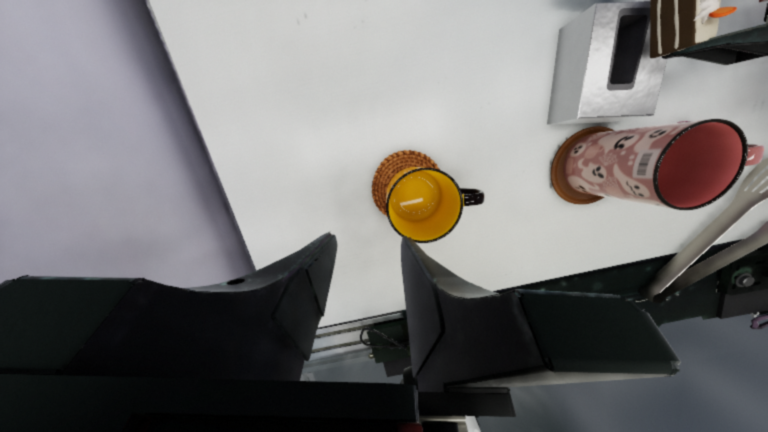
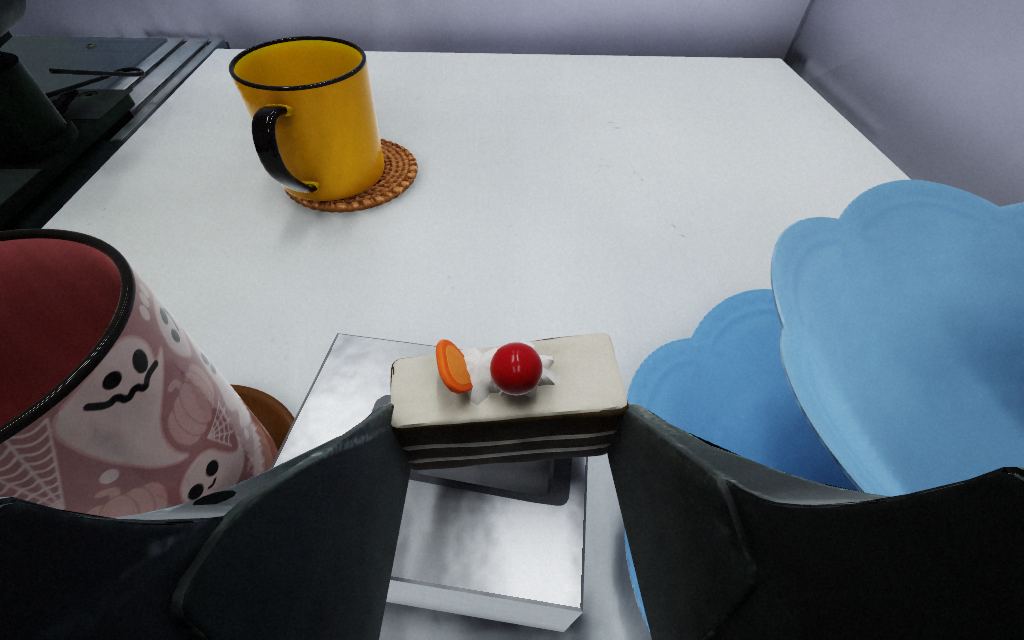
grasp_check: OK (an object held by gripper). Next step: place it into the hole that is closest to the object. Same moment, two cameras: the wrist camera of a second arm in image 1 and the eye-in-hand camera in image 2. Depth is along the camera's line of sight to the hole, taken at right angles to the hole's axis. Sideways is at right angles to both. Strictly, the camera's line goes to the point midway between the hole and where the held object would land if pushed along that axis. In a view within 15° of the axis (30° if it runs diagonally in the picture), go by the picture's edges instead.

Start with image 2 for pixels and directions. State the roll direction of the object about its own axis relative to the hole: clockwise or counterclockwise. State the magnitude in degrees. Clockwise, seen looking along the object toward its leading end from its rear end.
counterclockwise, 14 degrees

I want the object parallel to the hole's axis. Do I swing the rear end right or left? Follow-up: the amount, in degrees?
right, 1 degree

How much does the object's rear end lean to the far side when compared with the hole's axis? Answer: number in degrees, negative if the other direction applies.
-4

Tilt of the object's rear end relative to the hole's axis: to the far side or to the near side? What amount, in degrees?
near side, 4 degrees

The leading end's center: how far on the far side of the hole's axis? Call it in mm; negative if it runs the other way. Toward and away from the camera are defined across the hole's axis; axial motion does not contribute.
-6.3

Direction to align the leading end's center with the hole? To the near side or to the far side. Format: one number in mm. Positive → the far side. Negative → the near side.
+6.3
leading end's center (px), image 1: [659, 22]
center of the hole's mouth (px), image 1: [627, 50]
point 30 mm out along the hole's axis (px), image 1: [658, 37]
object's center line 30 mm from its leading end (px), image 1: [701, 3]
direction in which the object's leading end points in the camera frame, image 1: [-0.09, -0.25, 0.96]
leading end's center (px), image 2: [506, 428]
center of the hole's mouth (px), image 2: [467, 444]
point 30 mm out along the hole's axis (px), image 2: [462, 406]
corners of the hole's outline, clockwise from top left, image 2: [393, 397], [557, 420], [551, 496], [368, 469]
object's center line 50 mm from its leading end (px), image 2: [506, 350]
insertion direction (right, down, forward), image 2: [-0.03, 0.64, 0.76]
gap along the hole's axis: 24.7 mm
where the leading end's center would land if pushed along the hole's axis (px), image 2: [505, 457]
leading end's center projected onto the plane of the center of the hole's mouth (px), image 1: [633, 34]
